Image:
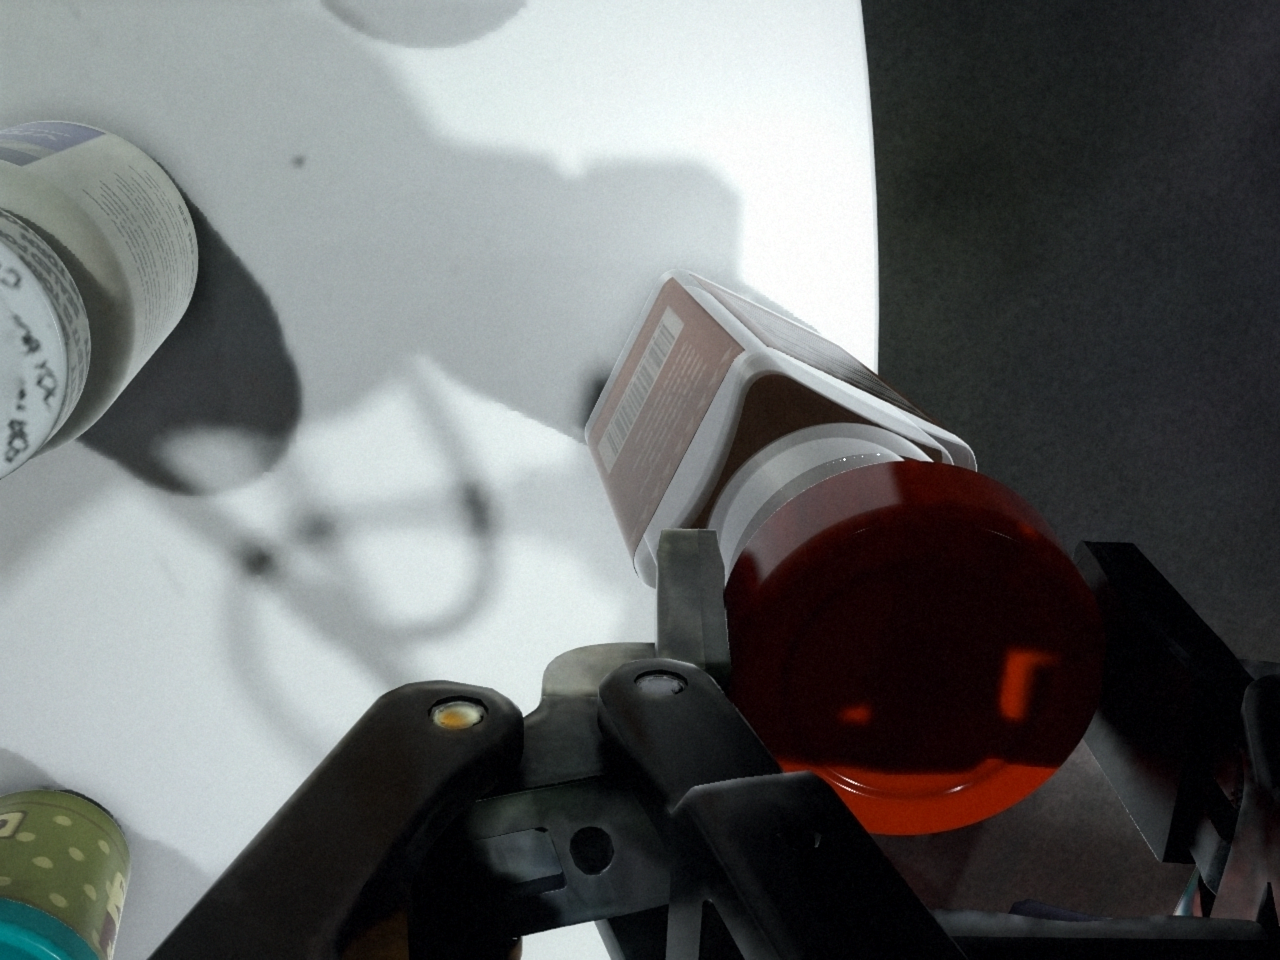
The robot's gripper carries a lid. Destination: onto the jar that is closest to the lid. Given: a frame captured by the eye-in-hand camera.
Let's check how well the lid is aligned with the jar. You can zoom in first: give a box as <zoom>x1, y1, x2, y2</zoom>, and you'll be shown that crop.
<zoom>560, 320, 1190, 950</zoom>
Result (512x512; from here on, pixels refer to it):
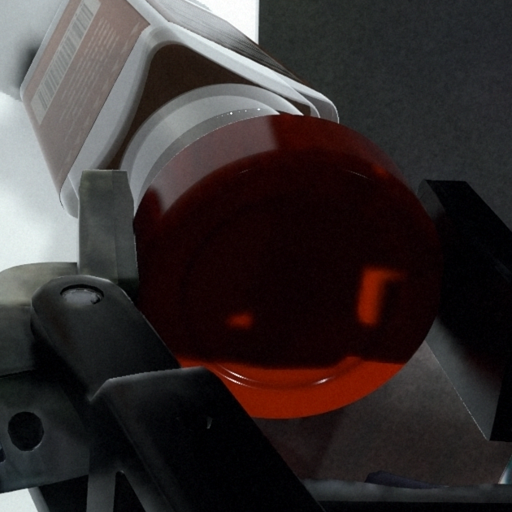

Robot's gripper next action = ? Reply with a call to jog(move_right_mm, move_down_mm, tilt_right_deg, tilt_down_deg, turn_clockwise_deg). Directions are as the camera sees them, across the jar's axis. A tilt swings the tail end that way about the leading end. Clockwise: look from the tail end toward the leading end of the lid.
jog(0.8, 1.7, 8, -4, 0)

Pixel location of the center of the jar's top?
(246, 218)

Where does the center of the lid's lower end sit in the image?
(272, 248)

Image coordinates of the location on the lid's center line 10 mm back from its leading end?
(285, 281)

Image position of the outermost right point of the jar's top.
(356, 211)

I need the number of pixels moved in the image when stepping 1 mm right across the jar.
5.8

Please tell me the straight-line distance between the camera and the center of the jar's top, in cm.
18.6 cm

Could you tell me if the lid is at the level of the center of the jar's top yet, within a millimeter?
no

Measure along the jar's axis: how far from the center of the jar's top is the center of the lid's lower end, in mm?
16 mm

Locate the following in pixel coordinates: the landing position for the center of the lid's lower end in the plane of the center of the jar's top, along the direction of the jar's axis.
(242, 209)

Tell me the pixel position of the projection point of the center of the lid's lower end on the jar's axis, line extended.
(277, 258)

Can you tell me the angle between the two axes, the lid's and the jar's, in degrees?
9
